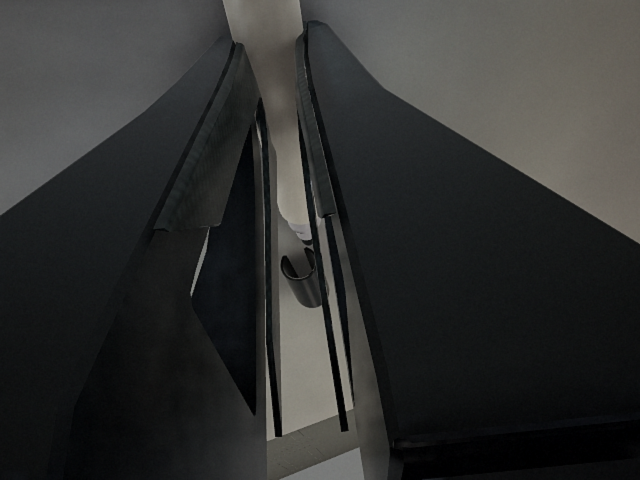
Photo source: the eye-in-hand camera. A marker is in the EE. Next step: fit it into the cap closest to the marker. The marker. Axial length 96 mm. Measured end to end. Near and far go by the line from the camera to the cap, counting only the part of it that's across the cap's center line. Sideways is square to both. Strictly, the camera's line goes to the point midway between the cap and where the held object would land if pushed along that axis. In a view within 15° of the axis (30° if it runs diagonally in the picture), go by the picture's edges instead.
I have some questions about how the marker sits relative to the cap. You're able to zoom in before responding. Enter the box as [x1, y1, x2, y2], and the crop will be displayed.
[250, 160, 390, 300]
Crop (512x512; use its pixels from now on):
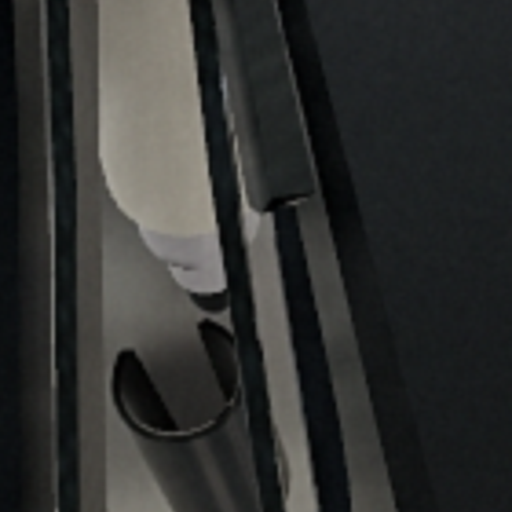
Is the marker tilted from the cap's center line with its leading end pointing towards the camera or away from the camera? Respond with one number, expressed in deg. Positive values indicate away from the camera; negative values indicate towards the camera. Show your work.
Leading end at (217, 307)
30 mm back along its center line: (172, 82)
If it were straight, that would be at (125, 84)
The difference has a component of 15.7 px towards the camera
At about 13.5 px/mm, that's 15.7 / 13.5 = 1.2 mm
Its rear end leans asin(1.2 / 30) = 2° that way, so its leading end points away from the camera
So: 2
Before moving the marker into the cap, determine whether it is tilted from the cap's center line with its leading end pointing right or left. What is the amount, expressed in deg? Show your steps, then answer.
Leading end at (217, 307)
30 mm back along its center line: (172, 82)
If it were straight, that would be at (125, 84)
The difference has a component of 43.8 px right
At about 16.5 px/mm, that's 43.8 / 16.5 = 2.7 mm
Its rear end leans asin(2.7 / 30) = 5° that way, so its leading end points left
So: Left, 5°
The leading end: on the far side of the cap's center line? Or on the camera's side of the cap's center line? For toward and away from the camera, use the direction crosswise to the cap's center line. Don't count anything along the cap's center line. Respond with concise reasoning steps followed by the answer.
Leading end at (217, 307), cap at (178, 375)
Gap along the axis ≈ 2.9 mm
Pushed straight in, it lands at (224, 325)
Its miss has a component of 26.8 px away from the camera
Scale that way ≈ 11.85 px/mm
Offset = 26.8 / 11.85 = 2.3 mm
So: Far side
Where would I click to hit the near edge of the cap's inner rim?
(199, 425)
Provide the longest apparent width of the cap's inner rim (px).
122 px
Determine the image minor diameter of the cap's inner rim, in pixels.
106 px
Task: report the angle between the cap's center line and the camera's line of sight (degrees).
28°
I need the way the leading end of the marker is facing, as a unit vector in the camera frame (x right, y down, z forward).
[0.07, 0.46, 0.88]
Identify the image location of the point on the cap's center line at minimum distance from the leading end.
(170, 358)
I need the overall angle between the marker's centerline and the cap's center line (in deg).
6°
